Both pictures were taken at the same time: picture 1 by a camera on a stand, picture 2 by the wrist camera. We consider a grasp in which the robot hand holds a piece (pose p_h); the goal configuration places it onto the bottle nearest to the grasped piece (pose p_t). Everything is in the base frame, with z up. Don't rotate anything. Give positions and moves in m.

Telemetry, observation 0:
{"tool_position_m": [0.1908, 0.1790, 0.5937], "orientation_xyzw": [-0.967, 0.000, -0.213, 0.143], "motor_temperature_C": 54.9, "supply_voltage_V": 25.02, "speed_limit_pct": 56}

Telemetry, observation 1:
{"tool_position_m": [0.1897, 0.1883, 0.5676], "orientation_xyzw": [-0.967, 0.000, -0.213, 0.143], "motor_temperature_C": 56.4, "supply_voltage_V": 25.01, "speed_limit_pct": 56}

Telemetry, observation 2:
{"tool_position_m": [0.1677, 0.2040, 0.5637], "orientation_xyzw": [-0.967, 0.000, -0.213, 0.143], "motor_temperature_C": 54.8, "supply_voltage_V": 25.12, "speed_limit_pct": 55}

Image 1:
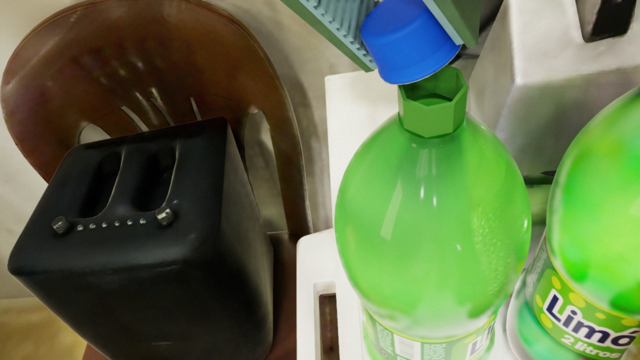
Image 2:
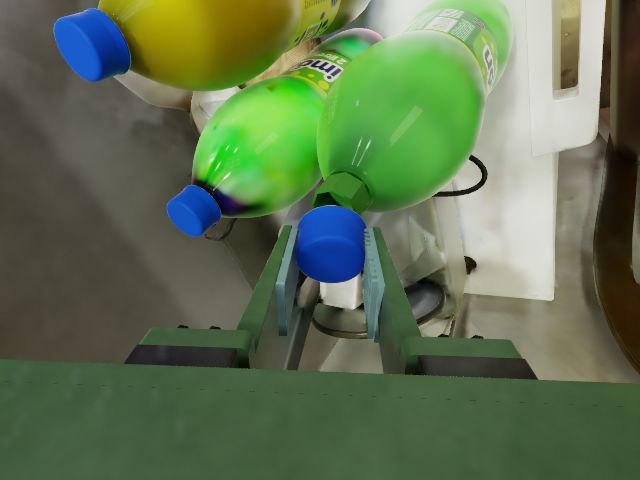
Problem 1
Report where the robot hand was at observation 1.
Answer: [0.1897, 0.1883, 0.5676]
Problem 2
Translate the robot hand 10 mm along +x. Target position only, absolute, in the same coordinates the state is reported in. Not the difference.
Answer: [0.1777, 0.2040, 0.5637]
